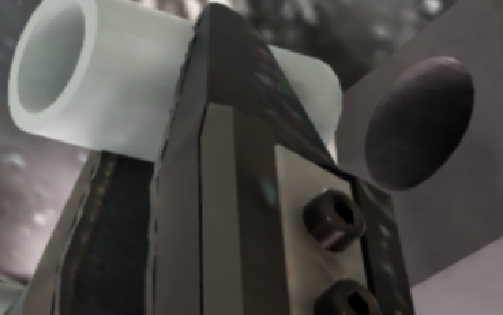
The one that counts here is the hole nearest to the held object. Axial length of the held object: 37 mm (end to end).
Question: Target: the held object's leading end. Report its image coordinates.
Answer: (284, 120)

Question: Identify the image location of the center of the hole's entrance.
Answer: (416, 122)

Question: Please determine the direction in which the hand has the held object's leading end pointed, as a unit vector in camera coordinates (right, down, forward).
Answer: [0.72, 0.26, 0.64]

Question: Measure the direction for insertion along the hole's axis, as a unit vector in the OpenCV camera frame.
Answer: [0.83, 0.31, 0.47]

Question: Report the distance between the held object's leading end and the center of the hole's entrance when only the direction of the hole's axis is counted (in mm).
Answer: 19 mm

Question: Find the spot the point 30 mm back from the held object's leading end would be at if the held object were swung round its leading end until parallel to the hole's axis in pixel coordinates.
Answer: (81, 53)

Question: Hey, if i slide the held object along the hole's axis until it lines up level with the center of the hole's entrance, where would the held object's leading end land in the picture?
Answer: (394, 156)

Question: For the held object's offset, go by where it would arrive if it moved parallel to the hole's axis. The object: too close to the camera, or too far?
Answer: Too far

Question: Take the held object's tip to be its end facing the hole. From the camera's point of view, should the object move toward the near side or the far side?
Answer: Toward the near side.

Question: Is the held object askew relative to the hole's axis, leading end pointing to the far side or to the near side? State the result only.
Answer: far side

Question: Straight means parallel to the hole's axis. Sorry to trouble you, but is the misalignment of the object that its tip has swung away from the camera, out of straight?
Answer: Yes
